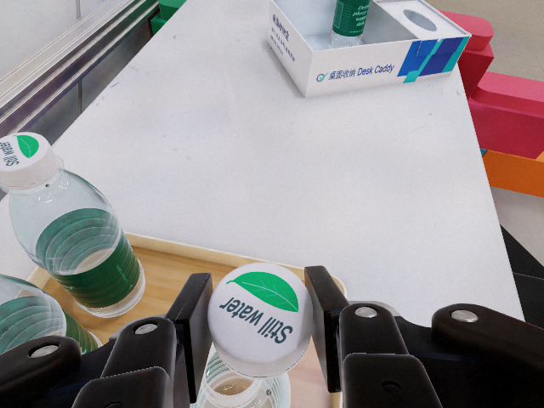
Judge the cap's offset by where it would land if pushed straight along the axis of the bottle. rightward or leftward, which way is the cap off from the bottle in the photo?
rightward
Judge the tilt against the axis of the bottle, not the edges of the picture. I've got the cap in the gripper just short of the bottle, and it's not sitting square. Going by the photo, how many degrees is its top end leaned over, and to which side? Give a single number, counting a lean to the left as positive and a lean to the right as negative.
4°
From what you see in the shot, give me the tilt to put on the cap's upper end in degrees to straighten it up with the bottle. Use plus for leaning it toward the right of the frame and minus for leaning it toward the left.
4°
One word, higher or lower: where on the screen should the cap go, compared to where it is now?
lower
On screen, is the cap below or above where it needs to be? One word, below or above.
above
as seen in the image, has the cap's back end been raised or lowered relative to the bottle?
it's been raised.
